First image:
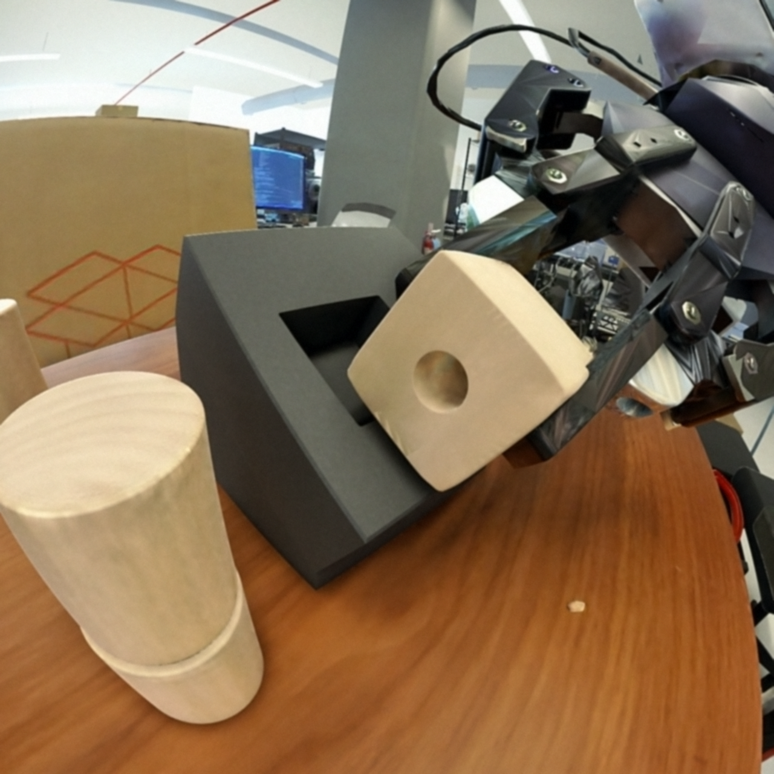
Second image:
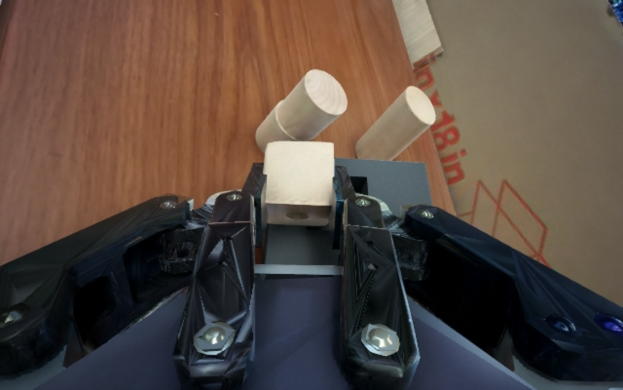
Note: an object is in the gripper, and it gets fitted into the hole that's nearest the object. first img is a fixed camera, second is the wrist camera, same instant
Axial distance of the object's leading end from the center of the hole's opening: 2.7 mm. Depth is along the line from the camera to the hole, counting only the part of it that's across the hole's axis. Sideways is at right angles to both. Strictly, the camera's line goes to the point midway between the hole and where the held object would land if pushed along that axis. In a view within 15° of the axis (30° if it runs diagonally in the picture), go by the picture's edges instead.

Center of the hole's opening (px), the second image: (338, 201)
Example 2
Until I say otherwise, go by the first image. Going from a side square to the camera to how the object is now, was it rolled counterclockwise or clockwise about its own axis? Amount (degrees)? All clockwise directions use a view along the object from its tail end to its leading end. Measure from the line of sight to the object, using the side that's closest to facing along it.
10.5° clockwise
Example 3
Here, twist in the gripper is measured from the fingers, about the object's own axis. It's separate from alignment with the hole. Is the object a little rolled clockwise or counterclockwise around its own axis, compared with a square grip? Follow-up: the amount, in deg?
0.6° clockwise
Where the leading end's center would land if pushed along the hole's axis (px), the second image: (297, 199)
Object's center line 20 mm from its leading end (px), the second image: (298, 180)
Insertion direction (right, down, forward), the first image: [-0.44, 0.58, 0.69]
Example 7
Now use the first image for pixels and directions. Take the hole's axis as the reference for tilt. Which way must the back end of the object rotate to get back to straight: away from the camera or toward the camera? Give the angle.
Toward the camera, 6.6°
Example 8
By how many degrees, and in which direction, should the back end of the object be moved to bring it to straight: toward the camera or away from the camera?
6.6°, toward the camera
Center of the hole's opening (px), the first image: (369, 349)
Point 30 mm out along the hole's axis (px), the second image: (347, 169)
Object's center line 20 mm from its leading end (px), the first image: (494, 350)
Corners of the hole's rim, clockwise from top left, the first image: (277, 312), (378, 294), (451, 383), (356, 429)
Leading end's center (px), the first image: (429, 414)
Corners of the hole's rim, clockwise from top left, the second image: (307, 173), (367, 177), (371, 232), (305, 229)
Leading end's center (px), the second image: (297, 197)
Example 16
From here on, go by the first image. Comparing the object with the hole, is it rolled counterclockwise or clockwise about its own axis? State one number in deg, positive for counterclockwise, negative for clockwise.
0.2
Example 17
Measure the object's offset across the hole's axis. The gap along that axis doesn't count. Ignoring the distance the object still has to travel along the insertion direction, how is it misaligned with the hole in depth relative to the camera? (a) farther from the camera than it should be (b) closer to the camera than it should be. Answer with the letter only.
b
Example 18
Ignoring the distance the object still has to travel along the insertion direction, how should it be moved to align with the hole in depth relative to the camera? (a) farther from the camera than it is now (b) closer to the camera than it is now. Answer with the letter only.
a
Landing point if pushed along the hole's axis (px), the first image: (423, 420)
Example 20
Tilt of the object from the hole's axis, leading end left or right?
Left
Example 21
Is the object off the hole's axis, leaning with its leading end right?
No
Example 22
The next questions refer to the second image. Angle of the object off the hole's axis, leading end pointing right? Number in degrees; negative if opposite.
-0.9
